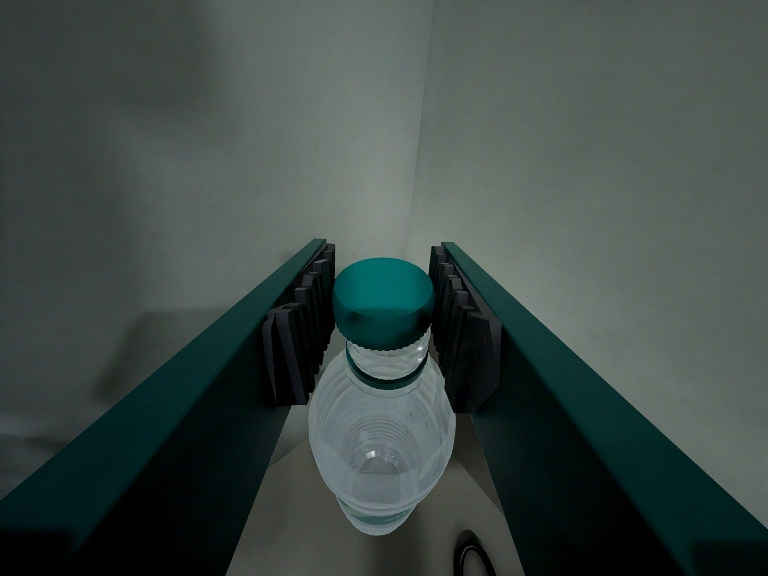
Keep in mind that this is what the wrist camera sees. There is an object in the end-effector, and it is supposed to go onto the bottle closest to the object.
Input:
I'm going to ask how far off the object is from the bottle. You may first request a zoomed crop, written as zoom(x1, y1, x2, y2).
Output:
zoom(300, 240, 470, 410)
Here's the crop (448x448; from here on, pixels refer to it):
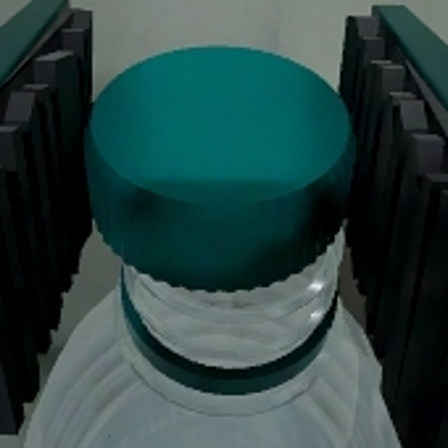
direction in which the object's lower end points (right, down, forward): [-0.02, 0.78, 0.62]
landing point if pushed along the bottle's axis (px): (218,203)
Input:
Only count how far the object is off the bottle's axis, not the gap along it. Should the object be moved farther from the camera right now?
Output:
No
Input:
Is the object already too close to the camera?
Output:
No
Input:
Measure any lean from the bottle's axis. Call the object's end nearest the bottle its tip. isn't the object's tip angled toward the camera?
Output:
yes
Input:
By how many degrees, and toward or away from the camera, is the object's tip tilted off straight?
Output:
3 degrees, toward the camera.
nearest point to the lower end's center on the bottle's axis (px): (234,205)
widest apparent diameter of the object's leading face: 256 px
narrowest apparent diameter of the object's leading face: 181 px
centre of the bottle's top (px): (233,220)
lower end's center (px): (218,188)
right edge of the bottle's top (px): (345,227)
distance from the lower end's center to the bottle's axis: 3.5 mm
